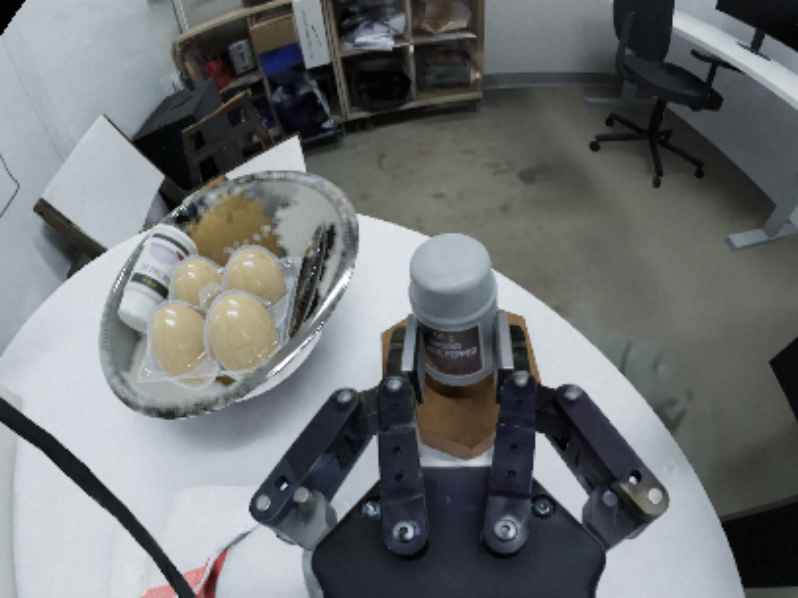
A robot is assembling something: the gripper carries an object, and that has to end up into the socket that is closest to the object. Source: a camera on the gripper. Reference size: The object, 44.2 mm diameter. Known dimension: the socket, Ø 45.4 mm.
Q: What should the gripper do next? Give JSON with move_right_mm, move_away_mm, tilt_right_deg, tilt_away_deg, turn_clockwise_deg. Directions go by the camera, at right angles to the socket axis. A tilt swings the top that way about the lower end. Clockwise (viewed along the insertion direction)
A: {"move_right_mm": -0.8, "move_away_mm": -0.2, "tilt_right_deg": 4, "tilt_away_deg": -1, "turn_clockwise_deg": 0}
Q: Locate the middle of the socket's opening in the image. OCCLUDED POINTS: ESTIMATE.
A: (458, 361)
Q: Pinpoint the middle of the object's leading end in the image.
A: (460, 348)
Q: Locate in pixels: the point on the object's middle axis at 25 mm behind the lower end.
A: (457, 322)
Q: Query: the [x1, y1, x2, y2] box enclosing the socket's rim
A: [418, 327, 499, 399]
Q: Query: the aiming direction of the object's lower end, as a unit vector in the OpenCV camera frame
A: [0.04, 0.54, 0.84]
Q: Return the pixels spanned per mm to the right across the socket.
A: 1.8
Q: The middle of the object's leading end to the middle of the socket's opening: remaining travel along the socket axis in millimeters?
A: 14.7 mm
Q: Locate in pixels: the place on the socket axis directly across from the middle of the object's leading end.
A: (458, 348)
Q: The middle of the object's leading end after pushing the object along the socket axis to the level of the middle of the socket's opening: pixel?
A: (460, 361)
